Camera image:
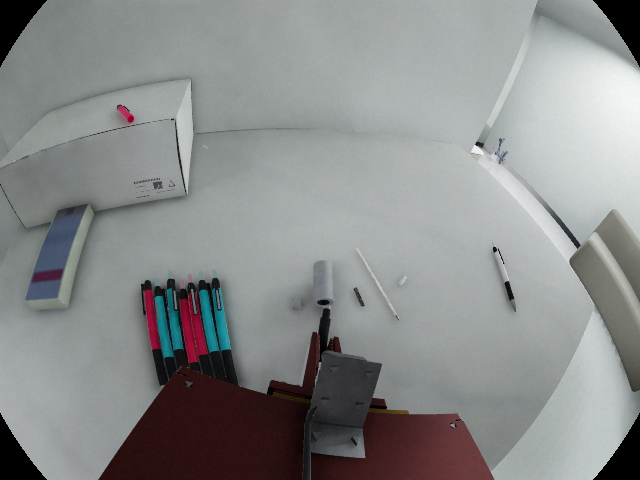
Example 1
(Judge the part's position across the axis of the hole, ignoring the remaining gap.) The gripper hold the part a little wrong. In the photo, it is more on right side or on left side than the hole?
Right side
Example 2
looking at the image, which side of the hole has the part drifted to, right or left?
right
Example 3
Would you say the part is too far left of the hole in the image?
No
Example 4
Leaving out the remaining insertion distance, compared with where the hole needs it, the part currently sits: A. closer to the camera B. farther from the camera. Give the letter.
A
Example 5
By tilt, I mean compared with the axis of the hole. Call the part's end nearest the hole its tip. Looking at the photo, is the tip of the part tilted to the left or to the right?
To the right.
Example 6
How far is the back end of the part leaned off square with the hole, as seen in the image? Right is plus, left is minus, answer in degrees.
-9°
